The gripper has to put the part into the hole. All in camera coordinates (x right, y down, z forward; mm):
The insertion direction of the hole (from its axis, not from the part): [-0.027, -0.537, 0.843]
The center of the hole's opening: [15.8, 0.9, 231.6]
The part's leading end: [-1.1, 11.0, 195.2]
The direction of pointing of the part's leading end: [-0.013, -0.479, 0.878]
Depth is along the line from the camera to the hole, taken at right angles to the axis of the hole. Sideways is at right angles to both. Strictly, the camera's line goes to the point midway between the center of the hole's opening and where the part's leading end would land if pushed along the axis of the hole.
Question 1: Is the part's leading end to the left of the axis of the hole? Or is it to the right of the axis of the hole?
Left
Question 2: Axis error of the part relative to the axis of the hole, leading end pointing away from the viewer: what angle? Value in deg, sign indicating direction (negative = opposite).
4
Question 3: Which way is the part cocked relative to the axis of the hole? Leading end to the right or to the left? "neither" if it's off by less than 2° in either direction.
neither
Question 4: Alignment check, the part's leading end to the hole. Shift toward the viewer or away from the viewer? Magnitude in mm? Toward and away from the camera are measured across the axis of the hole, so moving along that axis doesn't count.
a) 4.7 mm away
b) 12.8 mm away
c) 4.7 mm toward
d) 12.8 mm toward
b
